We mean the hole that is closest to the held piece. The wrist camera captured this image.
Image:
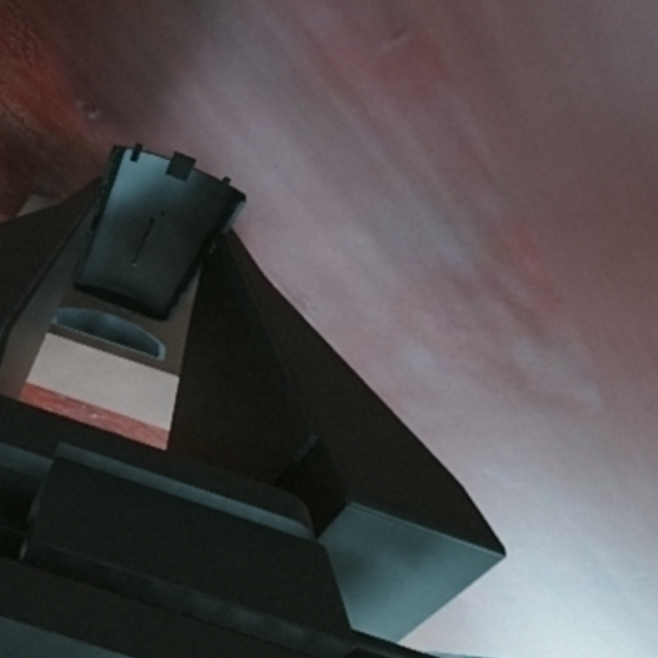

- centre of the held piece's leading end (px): [119, 300]
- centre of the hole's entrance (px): [109, 327]
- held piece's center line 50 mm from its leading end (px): [171, 187]
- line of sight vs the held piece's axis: 41°
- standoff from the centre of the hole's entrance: 14.1 mm
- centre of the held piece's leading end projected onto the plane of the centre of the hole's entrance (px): [110, 323]
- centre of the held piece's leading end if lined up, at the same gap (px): [117, 304]

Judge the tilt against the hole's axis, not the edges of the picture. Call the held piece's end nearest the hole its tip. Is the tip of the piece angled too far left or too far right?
Too far left

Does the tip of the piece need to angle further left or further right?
Further right
